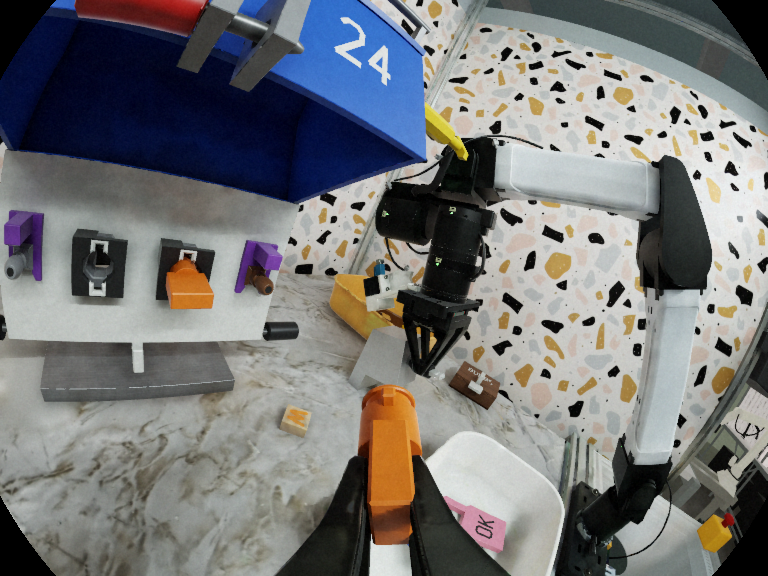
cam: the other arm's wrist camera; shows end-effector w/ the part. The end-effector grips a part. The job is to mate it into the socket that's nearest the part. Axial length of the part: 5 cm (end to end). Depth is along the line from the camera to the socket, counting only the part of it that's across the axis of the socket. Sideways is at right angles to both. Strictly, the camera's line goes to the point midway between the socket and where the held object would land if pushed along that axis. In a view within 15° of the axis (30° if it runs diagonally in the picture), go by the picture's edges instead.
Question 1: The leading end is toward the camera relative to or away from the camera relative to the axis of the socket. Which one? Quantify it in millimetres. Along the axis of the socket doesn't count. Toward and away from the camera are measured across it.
Can't tell exactly from this view: probably between 12.0 mm toward and 1.0 mm away. A closer look or another angle would help.

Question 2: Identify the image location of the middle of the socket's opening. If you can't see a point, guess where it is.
(411, 359)

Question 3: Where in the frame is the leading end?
(410, 362)

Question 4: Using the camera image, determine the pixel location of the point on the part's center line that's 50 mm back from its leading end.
(443, 377)

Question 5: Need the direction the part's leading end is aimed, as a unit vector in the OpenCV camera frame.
[-0.76, -0.25, 0.59]

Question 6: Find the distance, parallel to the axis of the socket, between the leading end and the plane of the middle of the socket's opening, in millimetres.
1.3 mm

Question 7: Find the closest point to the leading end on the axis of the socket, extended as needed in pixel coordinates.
(411, 359)

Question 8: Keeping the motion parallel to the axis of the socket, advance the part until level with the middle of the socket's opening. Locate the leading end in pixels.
(409, 362)

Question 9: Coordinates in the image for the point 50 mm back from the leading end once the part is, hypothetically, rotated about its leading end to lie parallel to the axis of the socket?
(443, 375)
